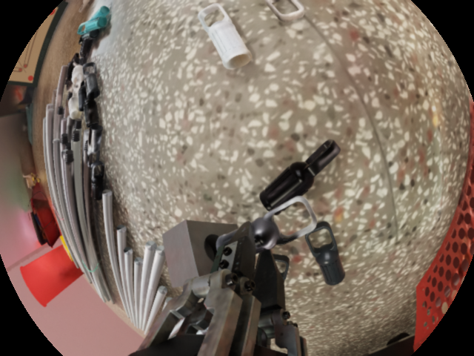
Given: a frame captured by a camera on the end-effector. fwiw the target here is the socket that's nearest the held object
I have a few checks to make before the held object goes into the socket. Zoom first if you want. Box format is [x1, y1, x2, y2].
[160, 130, 350, 320]
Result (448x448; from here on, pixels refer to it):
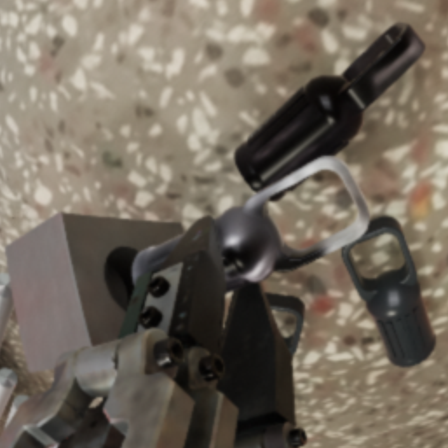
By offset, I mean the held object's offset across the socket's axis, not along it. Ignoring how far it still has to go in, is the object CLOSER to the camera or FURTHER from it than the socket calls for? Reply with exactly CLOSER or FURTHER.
FURTHER
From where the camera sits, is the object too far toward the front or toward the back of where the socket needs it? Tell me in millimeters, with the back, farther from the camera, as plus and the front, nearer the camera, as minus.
+2 mm
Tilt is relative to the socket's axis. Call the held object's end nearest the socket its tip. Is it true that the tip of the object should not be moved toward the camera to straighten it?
Yes
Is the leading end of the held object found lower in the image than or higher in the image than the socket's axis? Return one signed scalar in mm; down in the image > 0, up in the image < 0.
5
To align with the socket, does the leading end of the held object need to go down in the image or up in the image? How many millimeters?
up, 5 mm
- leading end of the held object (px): (156, 283)
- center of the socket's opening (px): (132, 279)
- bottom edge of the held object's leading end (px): (170, 316)
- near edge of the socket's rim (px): (107, 288)
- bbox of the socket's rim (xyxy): [104, 246, 158, 314]
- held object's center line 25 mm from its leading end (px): (210, 261)
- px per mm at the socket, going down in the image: 2.5
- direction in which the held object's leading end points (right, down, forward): [-0.79, 0.51, 0.34]
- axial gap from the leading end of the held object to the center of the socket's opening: 9 mm
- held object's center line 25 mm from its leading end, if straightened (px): (207, 262)
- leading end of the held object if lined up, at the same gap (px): (148, 273)
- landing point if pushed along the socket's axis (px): (140, 289)
